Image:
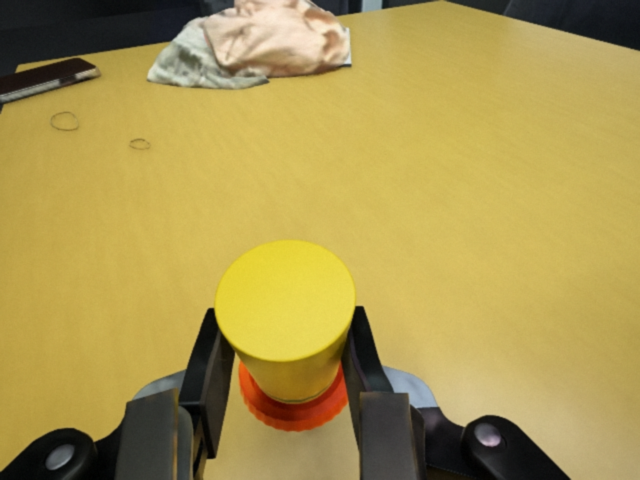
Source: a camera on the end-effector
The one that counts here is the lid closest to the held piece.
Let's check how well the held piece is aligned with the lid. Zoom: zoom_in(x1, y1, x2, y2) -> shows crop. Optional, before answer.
zoom_in(210, 220, 470, 480)
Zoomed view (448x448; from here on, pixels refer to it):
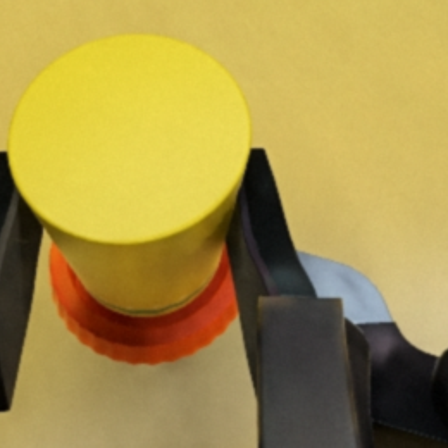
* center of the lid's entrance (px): [149, 244]
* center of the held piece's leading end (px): [147, 239]
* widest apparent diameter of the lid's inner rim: 164 px
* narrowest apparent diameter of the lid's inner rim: 146 px
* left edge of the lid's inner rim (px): [67, 259]
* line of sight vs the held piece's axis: 23 degrees
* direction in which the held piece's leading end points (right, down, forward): [0.01, 0.64, 0.76]
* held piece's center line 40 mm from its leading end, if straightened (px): [132, 129]
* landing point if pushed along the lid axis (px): [149, 254]
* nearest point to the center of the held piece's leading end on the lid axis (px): [147, 229]
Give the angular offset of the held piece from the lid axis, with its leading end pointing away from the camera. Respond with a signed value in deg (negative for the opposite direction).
7
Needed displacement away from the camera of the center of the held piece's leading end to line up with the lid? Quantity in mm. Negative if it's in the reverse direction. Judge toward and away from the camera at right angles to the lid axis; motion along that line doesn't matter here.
2.6
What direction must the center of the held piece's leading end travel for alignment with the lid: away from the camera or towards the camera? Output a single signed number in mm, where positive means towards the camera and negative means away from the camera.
-2.6
